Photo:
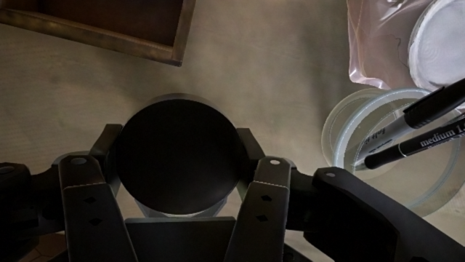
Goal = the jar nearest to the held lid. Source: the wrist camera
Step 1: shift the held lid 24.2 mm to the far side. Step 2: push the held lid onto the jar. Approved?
Yes. It's already straight, so go ahead.
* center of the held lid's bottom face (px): [180, 149]
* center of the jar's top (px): [182, 190]
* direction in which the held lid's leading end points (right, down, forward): [-0.15, -0.32, 0.93]
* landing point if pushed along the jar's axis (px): [181, 143]
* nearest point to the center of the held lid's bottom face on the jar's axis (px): [182, 198]
